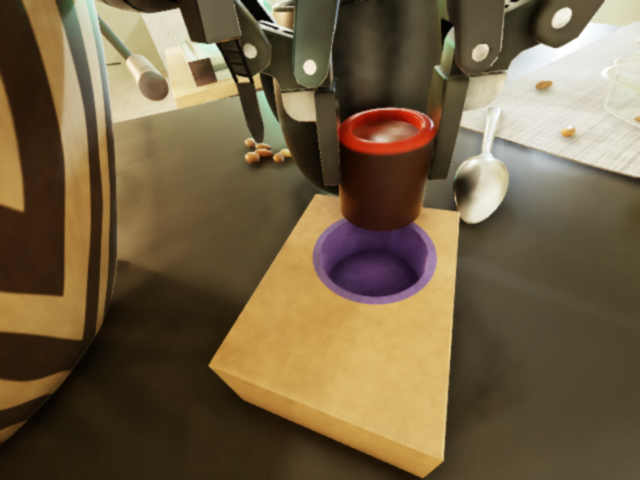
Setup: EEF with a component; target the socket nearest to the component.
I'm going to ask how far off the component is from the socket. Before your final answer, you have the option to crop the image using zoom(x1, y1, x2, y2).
zoom(230, 30, 550, 350)
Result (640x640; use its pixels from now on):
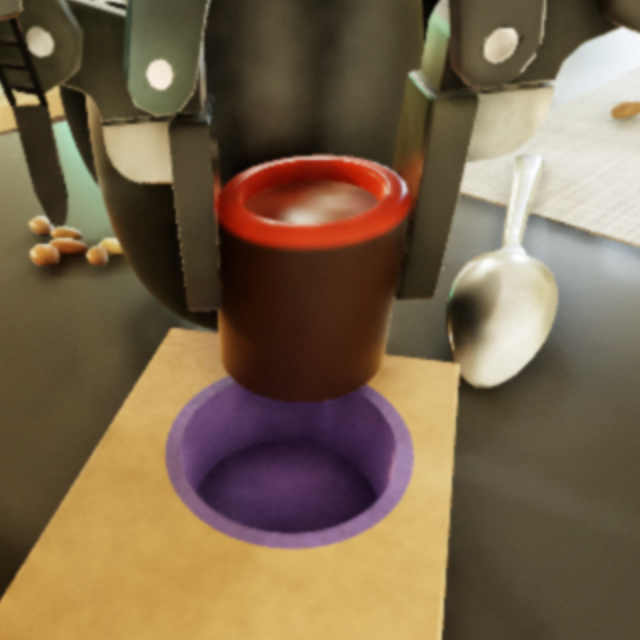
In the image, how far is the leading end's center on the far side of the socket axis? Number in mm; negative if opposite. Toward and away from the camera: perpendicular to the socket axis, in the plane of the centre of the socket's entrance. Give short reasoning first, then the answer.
Leading end at (299, 348), socket at (285, 442)
Gap along the axis ≈ 0.4 mm
Pushed straight in, it lands at (299, 349)
Its miss has a component of 92.1 px away from the camera
Scale that way ≈ 3.03 px/mm
Offset = 92.1 / 3.03 = 30.4 mm
Answer: 30.4
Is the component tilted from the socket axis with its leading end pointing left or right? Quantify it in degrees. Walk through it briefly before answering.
Leading end at (299, 348)
30 mm back along its center line: (305, 230)
If it were straight, that would be at (303, 231)
The difference has a component of 1.5 px right
At about 5.05 px/mm, that's 1.5 / 5.05 = 0.3 mm
Its rear end leans asin(0.3 / 30) = 1° that way, so its leading end points left
Answer: left, 1°
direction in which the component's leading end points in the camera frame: [0.11, 0.71, 0.70]
